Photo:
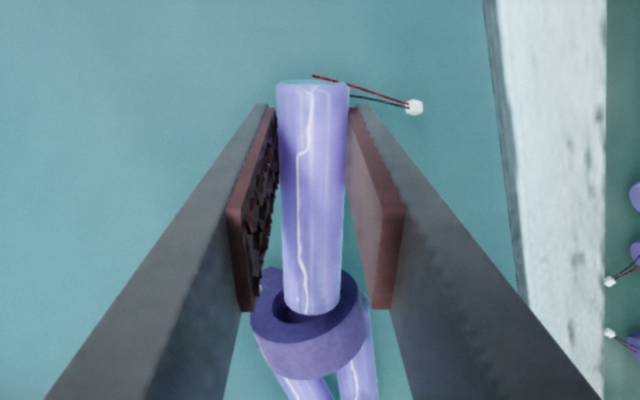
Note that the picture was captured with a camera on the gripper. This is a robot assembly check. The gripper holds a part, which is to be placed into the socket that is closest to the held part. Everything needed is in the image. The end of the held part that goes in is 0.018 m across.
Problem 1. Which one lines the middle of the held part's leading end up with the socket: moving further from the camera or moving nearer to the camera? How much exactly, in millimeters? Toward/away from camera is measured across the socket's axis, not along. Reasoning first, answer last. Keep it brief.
Leading end at [311, 298], socket at [303, 298]
Gap along the axis ≈ 4.9 mm
Pushed straight in, it lands at [315, 309]
Its miss has a component of 14.2 px nearer to the camera
Scale that way ≈ 1.9 px/mm
Offset = 14.2 / 1.9 = 7.5 mm
So: Further, 7.5 mm
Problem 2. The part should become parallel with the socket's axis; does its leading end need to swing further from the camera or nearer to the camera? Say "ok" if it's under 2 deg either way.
Nearer
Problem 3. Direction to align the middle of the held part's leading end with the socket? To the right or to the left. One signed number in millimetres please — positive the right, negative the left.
-2.9
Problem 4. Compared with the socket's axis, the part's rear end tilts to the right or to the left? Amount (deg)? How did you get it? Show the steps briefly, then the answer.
Leading end at [311, 298]
50 mm back along its center line: [312, 149]
If it were straight, that would be at [265, 154]
The difference has a component of 46.3 px to the right
At about 3.71 px/mm, that's 46.3 / 3.71 = 12.5 mm
Its rear end leans asin(12.5 / 50) = 14° that way, so its leading end points to the left
So: Right, 14 deg
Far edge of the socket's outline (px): [297, 280]
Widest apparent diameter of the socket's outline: 66 px
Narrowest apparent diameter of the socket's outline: 41 px
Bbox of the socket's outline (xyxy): [271, 277, 334, 323]
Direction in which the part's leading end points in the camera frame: [-0.02, 0.92, 0.40]
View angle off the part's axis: 50 deg
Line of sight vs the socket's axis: 52 deg
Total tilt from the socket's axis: 15 deg
